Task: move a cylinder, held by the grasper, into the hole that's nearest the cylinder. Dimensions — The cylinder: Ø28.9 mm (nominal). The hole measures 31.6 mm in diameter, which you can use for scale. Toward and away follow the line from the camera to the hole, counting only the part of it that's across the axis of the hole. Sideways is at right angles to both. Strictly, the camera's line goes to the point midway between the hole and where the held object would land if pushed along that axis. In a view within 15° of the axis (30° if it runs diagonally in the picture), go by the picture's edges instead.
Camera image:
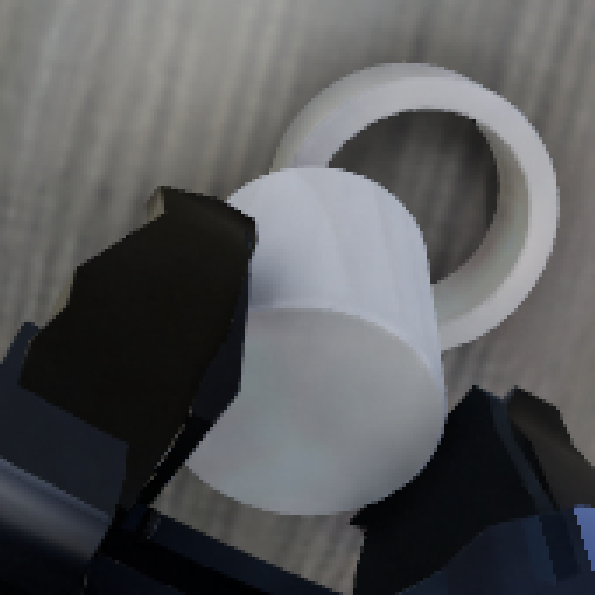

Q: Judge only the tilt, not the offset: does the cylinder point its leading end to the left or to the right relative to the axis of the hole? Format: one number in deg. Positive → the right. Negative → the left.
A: 13
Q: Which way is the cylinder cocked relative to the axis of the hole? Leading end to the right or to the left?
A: right
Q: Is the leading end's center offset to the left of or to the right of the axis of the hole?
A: left
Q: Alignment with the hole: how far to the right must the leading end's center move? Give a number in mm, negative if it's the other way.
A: 15.5
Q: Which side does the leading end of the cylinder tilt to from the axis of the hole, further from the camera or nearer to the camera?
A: nearer
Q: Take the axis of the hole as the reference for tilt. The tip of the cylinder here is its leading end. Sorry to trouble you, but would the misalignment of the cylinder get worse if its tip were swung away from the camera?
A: No
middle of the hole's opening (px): (422, 223)
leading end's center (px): (313, 268)
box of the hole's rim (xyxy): [308, 109, 531, 328]
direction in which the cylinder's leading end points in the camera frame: [0.10, -0.34, 0.94]
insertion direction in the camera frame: [-0.06, -0.14, 0.99]
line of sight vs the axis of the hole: 22°
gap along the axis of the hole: 9.0 mm
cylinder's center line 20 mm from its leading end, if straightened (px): (336, 329)
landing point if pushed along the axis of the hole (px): (305, 245)
